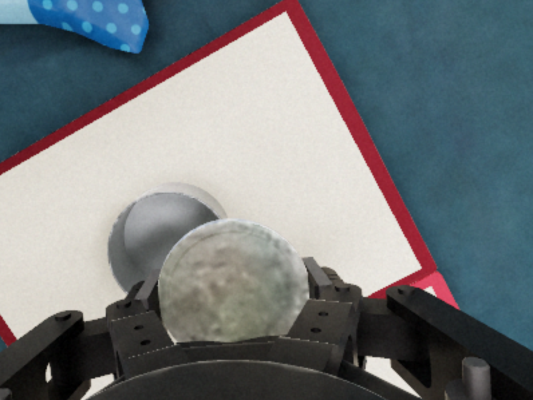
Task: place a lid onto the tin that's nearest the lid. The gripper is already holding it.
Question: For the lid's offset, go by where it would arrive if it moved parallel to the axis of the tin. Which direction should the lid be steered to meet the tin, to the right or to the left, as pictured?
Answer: It should be steered to the left.
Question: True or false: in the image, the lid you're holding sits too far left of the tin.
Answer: False
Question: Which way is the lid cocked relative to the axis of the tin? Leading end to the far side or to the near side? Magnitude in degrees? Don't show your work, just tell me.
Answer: 2° to the far side
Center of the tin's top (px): (169, 253)
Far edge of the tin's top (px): (160, 312)
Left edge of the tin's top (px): (106, 242)
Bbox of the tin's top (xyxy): [106, 191, 232, 312]
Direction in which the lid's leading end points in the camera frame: [0.02, -0.11, 0.99]
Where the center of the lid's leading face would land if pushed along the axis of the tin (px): (232, 265)
